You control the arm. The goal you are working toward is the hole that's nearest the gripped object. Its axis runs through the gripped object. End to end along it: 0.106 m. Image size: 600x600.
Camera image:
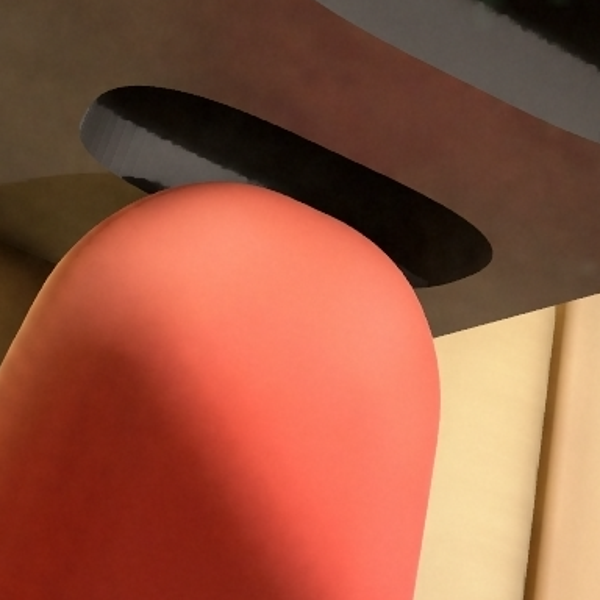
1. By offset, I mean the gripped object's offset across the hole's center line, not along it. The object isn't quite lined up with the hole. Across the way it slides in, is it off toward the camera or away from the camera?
toward

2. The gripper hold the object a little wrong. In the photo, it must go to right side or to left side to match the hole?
Left side
